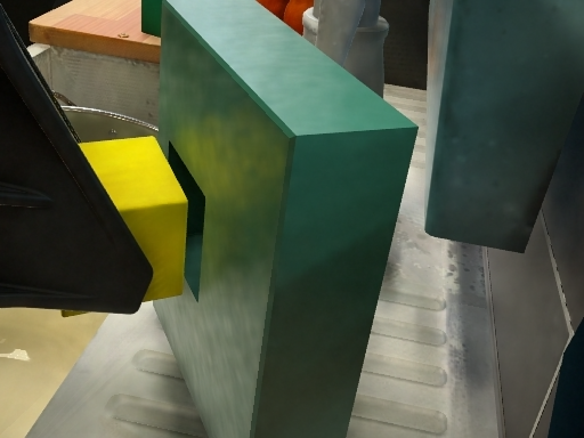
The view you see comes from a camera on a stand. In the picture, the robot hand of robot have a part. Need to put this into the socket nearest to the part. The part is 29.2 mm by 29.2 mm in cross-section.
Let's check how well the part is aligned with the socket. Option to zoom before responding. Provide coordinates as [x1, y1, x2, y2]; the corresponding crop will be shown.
[0, 70, 330, 400]
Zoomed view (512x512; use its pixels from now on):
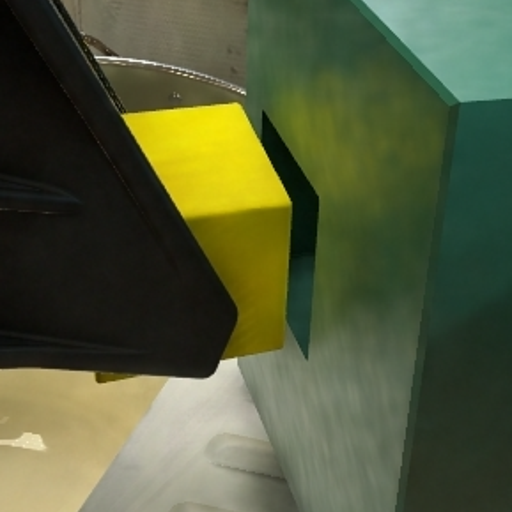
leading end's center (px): (262, 224)
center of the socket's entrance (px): (284, 232)
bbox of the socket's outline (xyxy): [256, 108, 319, 363]
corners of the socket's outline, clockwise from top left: (262, 108), (319, 197), (307, 363), (256, 261)
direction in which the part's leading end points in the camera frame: [0.91, -0.14, 0.40]
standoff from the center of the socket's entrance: 3 mm
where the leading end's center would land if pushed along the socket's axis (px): (278, 222)

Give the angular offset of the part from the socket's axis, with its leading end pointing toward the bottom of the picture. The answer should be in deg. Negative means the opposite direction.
-1.8

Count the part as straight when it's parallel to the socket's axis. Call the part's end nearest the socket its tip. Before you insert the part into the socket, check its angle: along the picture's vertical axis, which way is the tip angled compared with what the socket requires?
Up

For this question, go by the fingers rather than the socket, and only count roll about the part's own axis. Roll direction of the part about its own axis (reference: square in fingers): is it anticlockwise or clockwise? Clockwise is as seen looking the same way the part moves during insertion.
clockwise

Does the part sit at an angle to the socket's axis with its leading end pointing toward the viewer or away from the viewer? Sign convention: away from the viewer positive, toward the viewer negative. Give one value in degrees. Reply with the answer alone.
-0.6

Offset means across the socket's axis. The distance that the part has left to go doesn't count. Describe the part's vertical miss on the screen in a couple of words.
Too far up

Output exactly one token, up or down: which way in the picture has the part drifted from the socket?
up

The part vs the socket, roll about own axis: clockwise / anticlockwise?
clockwise

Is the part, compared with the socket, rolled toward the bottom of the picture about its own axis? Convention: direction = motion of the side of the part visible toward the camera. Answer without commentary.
yes

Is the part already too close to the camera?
No
